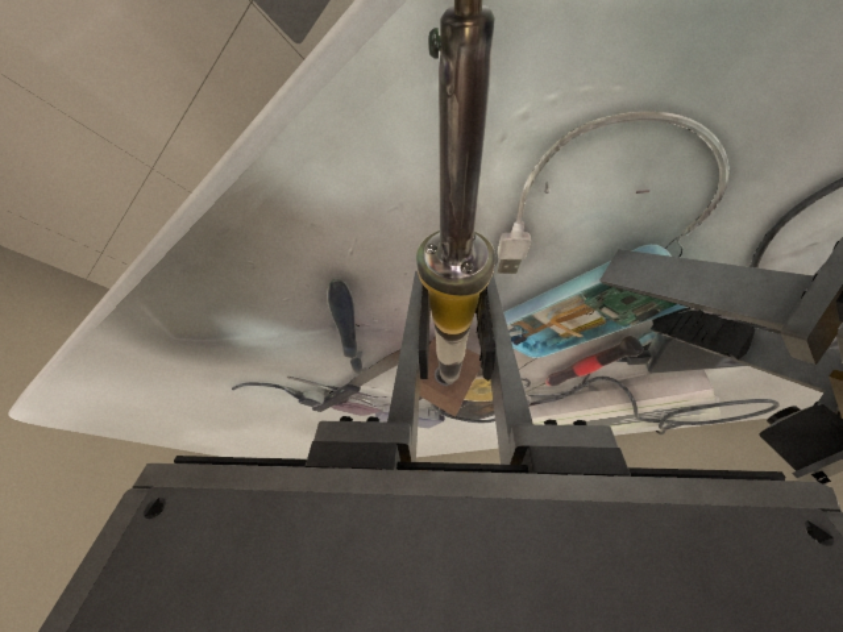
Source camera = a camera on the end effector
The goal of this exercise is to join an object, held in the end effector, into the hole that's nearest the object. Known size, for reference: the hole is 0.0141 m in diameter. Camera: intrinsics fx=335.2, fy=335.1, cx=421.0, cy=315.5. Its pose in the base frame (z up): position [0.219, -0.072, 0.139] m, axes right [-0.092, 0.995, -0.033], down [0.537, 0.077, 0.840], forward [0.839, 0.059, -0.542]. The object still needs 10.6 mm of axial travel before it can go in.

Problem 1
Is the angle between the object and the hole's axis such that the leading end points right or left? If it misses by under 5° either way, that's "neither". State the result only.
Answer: Right
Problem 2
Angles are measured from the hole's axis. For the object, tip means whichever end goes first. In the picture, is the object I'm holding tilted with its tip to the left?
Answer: No
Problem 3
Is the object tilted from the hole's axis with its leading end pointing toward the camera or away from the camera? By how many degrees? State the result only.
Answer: Away, 2°
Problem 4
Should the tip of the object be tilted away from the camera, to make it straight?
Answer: No
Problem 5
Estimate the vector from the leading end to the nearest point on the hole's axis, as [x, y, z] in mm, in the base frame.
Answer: [0.1, -1.6, -8.4]
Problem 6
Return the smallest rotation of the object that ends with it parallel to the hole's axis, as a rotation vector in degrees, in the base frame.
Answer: [0, 0, -6]
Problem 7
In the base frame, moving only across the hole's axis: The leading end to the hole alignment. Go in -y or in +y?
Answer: -y
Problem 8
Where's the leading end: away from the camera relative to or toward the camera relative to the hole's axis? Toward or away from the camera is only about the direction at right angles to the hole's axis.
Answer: Toward
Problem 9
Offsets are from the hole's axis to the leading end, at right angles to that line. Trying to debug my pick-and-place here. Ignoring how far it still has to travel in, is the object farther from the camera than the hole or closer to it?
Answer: Closer
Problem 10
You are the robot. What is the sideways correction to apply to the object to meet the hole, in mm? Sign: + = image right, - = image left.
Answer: -4.0 mm
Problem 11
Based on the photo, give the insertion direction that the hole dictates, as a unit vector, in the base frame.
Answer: [1.00, 0.03, 0.00]
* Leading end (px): (449, 380)
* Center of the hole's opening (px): (445, 375)
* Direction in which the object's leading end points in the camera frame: [0.05, 0.54, 0.84]
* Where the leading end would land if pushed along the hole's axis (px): (447, 385)
